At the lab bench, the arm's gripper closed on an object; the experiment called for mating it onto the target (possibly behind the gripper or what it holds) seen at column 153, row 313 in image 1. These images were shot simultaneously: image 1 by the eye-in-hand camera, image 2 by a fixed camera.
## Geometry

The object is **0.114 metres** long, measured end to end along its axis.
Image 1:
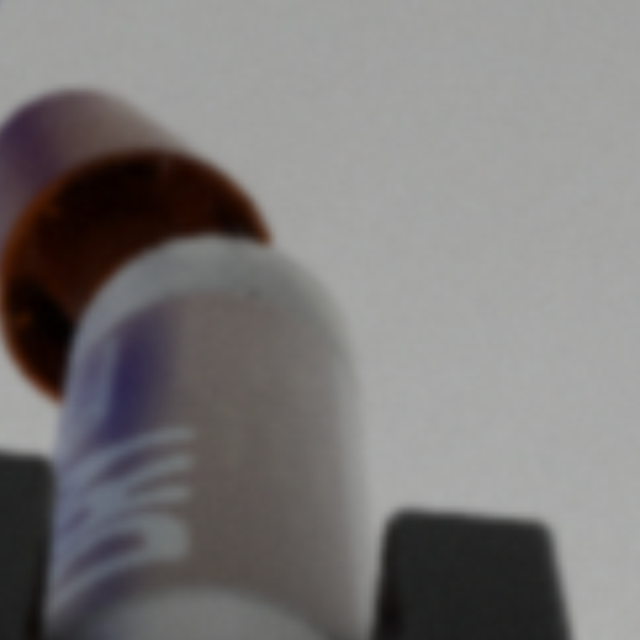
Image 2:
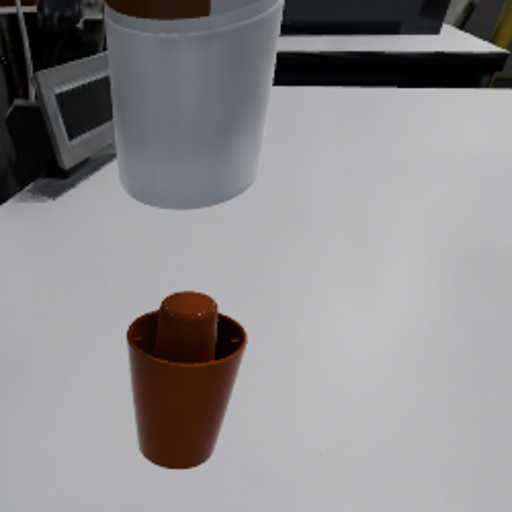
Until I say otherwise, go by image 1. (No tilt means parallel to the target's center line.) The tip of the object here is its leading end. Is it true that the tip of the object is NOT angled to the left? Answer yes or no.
yes

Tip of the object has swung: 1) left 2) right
2

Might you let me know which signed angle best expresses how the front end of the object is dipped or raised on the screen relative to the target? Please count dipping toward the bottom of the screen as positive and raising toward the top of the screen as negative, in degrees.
+7.6°

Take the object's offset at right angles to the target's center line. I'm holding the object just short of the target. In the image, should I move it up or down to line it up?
down

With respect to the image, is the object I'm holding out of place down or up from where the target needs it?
up
